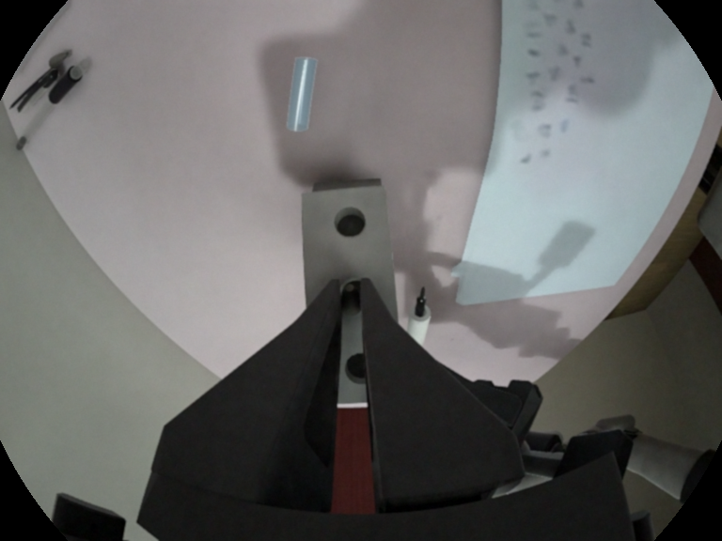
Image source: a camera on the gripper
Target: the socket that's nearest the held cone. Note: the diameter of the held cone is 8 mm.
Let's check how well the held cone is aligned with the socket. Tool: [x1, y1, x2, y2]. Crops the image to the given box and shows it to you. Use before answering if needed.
[310, 250, 420, 360]
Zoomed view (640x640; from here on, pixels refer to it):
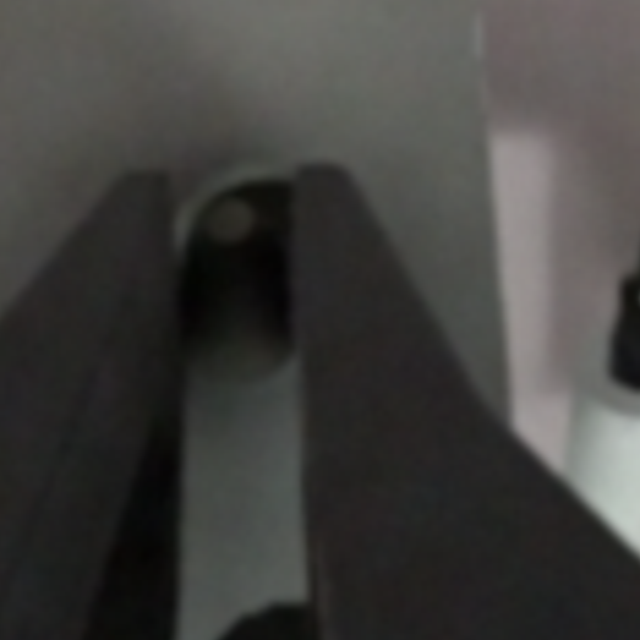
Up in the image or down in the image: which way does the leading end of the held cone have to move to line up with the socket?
Up
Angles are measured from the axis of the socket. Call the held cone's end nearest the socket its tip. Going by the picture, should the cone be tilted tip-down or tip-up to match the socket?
tip-up
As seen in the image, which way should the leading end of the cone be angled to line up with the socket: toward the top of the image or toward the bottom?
top
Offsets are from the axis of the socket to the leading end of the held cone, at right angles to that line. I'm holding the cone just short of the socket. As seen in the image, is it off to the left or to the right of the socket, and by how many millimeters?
To the left, 1.3 mm
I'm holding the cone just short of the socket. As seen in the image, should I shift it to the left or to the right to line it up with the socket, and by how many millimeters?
To the right, 1.3 mm
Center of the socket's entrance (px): (261, 260)
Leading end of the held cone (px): (240, 331)
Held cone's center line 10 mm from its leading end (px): (232, 265)
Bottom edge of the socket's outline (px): (261, 357)
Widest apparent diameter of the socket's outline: 194 px
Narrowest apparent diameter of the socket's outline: 189 px
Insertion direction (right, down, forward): [0.03, 0.13, 0.99]
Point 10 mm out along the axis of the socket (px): (253, 253)
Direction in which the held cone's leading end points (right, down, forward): [0.01, 0.51, 0.86]
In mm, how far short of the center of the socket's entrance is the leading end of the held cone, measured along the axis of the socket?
Can't tell exactly from nearly end-on: roughly 0 to 7 mm. A look from the side would settle it.
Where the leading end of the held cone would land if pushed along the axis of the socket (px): (241, 331)
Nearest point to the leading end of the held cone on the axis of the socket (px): (260, 258)
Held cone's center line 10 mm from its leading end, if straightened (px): (229, 331)
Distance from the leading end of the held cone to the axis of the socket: 5.0 mm
